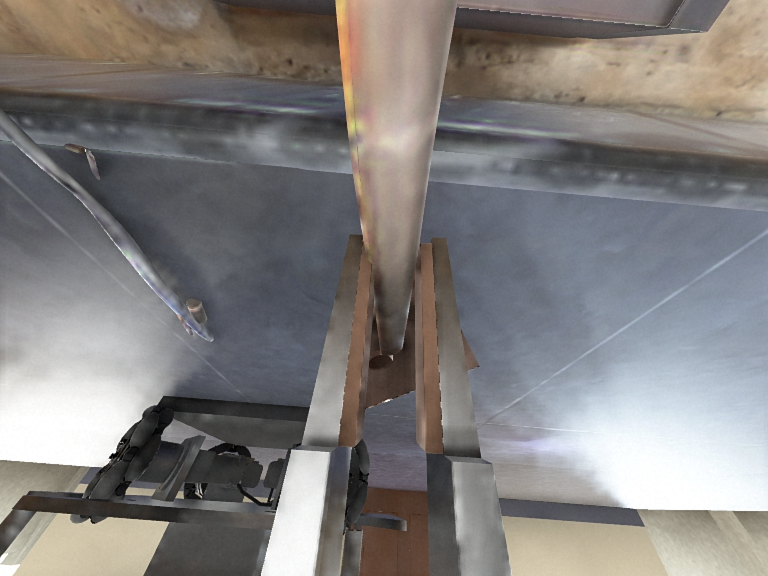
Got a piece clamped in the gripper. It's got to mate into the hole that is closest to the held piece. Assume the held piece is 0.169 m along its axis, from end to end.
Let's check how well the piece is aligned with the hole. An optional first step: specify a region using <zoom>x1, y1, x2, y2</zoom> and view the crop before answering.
<zoom>340, 280, 440, 380</zoom>
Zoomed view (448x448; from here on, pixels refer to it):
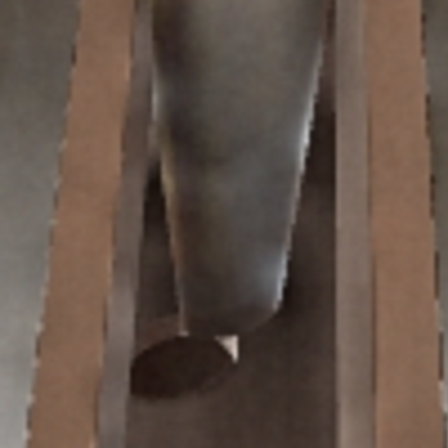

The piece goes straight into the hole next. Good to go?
No. Swing the piece's rear end 11 degrees toward the bottom of the picture, pivoting on its leading end. Shift the piece 6 mm left and 4 mm toward the bottom of the picture. Then push it straight in.

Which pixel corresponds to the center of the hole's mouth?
[176, 355]

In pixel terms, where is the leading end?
[229, 317]

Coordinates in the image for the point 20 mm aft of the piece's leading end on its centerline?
[234, 227]

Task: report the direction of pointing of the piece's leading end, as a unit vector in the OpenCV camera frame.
[0.00, 0.63, 0.78]

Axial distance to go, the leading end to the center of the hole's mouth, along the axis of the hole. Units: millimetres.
Can't tell exactly from nearly end-on: about 0 to 11 mm. A look from the side would help.

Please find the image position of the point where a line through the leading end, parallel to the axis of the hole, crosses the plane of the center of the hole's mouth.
[229, 317]
